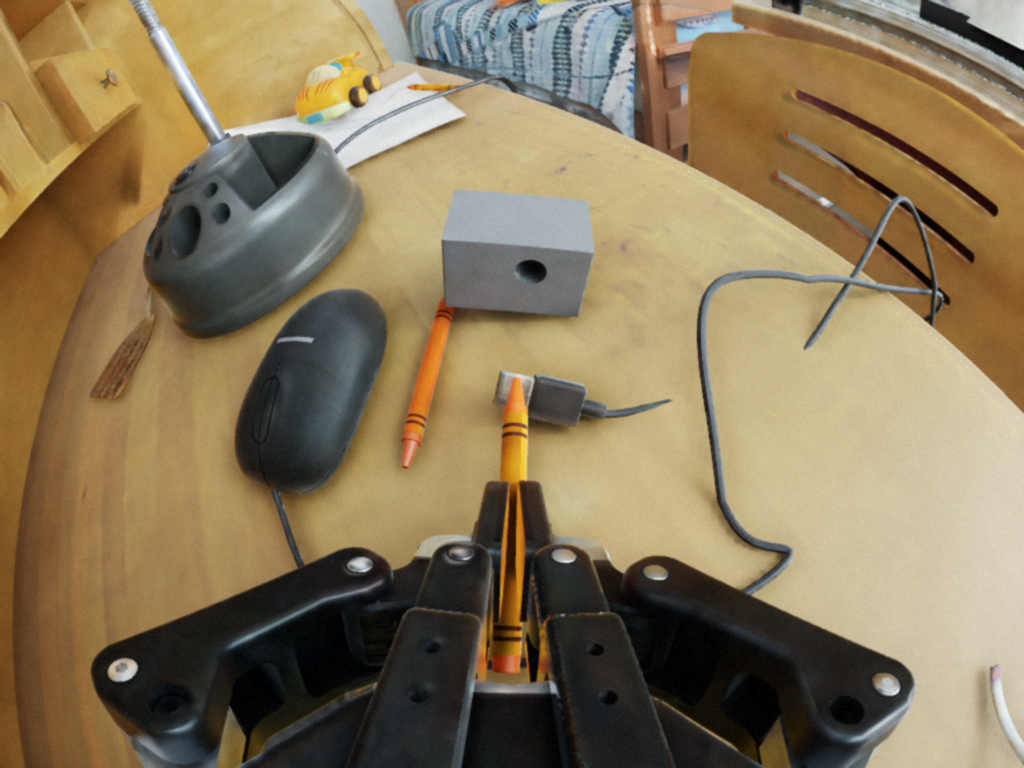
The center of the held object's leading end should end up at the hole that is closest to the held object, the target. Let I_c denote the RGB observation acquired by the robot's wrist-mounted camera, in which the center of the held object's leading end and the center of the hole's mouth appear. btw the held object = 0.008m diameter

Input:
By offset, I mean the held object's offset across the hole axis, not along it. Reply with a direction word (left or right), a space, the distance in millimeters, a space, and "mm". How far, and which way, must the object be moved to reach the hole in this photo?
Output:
right 3.4 mm
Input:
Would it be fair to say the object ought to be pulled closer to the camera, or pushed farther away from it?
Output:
pulled
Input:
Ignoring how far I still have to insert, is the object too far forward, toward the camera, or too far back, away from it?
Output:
It's too far back.
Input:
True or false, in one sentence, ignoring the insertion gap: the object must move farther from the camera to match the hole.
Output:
False, it must not move farther from the camera.
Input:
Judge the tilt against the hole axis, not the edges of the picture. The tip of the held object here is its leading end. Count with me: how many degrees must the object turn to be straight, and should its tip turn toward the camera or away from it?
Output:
7 degrees, away from the camera.
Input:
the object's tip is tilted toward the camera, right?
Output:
yes
